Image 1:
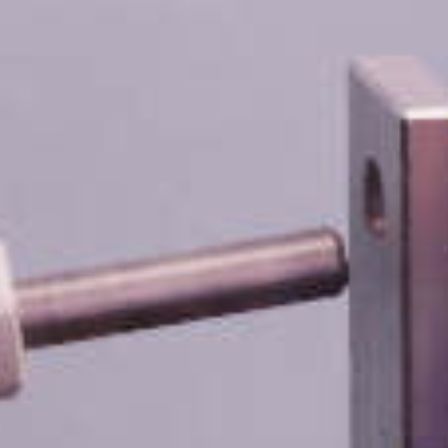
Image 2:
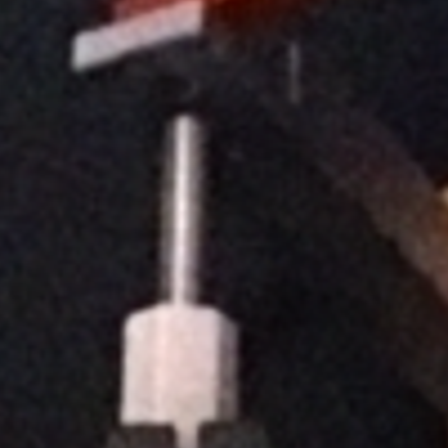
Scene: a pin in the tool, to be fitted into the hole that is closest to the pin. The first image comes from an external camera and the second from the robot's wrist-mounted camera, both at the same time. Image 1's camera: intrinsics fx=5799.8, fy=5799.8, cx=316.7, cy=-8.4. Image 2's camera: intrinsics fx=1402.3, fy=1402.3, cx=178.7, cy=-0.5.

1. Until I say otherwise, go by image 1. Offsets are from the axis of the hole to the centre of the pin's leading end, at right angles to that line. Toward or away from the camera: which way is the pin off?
Away from the camera
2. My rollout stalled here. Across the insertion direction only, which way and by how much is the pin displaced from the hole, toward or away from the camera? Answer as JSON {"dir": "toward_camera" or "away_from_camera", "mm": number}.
{"dir": "away_from_camera", "mm": 1.3}
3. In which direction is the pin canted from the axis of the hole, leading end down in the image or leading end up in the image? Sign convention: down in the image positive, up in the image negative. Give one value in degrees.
-6
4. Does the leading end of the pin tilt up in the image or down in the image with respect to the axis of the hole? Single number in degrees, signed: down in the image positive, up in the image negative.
-6
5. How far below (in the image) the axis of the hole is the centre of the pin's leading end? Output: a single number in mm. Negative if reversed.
4.6
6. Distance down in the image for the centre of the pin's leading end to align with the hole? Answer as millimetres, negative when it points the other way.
-4.6
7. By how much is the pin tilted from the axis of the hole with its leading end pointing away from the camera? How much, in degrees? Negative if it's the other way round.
-5
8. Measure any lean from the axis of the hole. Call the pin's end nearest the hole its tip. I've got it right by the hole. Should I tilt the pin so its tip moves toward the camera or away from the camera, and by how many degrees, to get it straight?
Tip away from the camera, 5°
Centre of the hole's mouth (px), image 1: x=376, y=202
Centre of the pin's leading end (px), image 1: x=344, y=259
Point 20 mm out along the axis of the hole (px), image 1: x=141, y=218
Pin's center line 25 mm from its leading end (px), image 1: x=49, y=309
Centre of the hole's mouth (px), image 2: x=171, y=87
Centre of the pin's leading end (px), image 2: x=187, y=121
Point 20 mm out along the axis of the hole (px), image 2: x=165, y=216
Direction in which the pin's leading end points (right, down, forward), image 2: [0.03, -0.87, 0.49]
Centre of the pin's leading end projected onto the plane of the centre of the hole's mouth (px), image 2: x=188, y=104
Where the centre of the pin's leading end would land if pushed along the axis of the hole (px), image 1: x=376, y=256
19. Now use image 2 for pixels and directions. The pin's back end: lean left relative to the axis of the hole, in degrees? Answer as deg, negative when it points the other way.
0
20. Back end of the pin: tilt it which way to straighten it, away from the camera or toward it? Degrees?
Toward the camera, 8°
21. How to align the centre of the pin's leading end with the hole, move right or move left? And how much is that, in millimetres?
Left, 2.4 mm
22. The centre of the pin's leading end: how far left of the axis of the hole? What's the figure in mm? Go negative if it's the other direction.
-2.4
